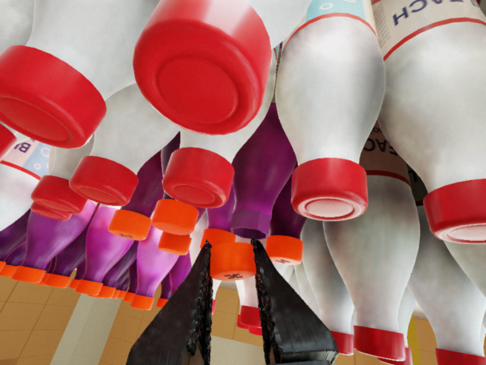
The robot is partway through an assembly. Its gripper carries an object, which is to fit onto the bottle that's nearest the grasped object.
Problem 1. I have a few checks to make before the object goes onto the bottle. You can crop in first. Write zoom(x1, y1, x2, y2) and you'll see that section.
zoom(190, 190, 290, 290)
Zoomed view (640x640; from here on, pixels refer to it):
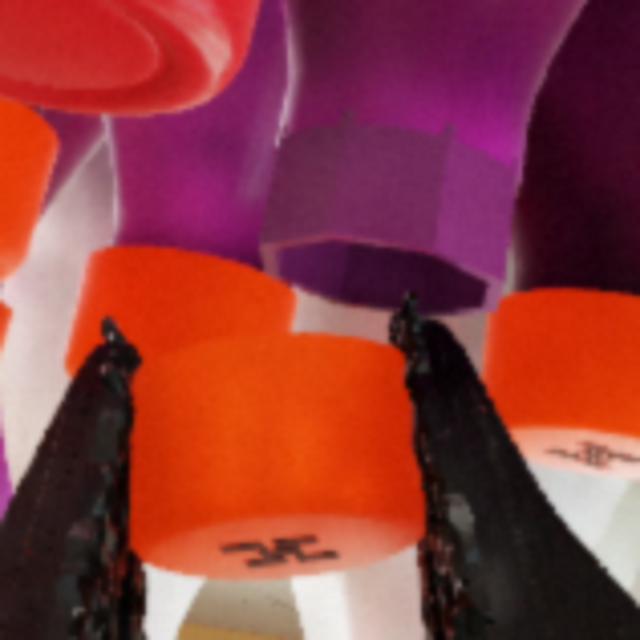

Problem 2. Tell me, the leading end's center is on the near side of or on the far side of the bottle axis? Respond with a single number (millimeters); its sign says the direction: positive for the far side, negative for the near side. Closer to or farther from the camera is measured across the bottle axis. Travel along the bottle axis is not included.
14

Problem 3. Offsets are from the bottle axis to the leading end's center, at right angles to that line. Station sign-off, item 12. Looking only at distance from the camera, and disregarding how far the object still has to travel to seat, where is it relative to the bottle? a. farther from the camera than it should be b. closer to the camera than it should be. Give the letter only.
a

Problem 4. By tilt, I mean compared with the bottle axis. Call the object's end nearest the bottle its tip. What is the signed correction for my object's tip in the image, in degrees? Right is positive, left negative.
13°

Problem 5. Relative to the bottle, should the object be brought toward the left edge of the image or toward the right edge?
It should be brought toward the right edge.

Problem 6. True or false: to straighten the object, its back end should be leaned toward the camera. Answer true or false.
false
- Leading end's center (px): [272, 386]
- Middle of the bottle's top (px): [380, 278]
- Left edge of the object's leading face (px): [122, 393]
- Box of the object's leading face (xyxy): [122, 332, 420, 431]
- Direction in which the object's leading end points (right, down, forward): [-0.07, -0.83, 0.56]
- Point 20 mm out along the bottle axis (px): [347, 495]
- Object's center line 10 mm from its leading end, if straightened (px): [254, 488]
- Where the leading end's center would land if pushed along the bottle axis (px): [288, 301]
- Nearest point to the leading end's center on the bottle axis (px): [366, 370]
